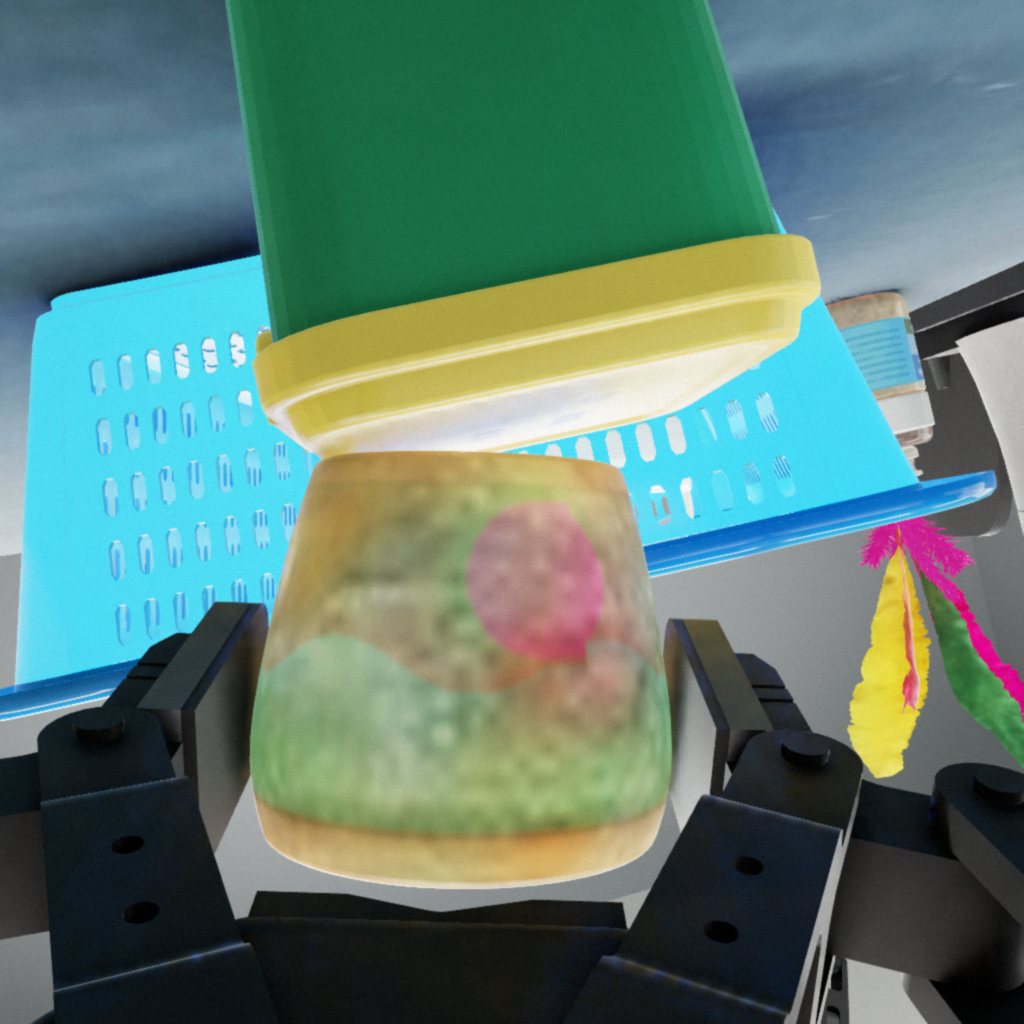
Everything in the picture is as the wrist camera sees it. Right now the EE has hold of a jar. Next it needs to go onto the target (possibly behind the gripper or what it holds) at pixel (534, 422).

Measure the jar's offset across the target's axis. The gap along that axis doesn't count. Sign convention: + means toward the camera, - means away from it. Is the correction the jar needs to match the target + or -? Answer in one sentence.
The correction is -.
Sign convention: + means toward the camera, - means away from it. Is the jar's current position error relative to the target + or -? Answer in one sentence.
The error is +.
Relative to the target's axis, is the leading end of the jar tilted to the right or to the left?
right
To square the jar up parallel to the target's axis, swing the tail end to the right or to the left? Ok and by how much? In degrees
14° right
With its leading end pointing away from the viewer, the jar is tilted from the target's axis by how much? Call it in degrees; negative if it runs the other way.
1
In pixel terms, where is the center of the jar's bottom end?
(469, 464)
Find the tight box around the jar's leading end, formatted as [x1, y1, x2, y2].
[315, 449, 623, 475]
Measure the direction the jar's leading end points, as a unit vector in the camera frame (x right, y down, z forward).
[0.02, -1.00, 0.04]
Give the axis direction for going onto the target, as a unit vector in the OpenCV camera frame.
[-0.22, -0.98, 0.02]
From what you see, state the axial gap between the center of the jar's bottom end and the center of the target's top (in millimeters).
5.0
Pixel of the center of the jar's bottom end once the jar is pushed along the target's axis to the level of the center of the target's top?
(462, 430)
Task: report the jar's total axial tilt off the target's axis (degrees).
14
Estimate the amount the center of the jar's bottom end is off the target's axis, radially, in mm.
15.7
